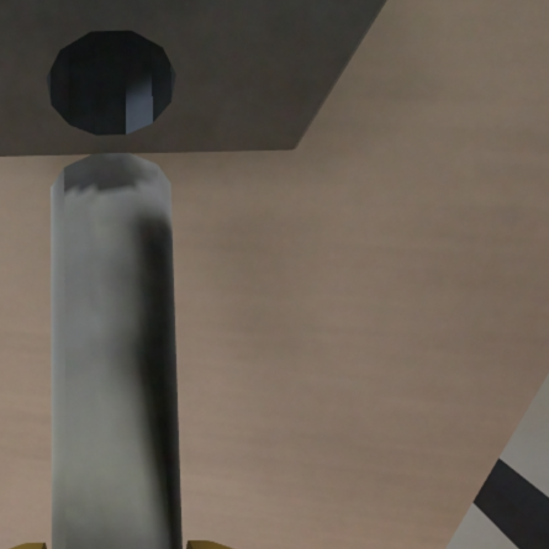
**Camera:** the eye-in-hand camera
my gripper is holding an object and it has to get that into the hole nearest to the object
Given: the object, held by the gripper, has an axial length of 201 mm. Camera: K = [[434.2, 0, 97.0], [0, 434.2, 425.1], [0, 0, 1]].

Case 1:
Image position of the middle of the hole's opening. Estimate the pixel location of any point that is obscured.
(111, 90)
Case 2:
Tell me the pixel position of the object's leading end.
(110, 194)
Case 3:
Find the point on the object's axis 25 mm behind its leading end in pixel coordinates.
(110, 300)
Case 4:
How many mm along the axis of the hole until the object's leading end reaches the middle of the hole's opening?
23.4 mm
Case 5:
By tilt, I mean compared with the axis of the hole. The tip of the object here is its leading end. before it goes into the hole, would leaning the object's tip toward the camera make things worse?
no
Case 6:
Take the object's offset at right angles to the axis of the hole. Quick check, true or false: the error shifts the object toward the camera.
False
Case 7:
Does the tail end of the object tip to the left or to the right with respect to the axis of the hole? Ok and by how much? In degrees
0 degrees
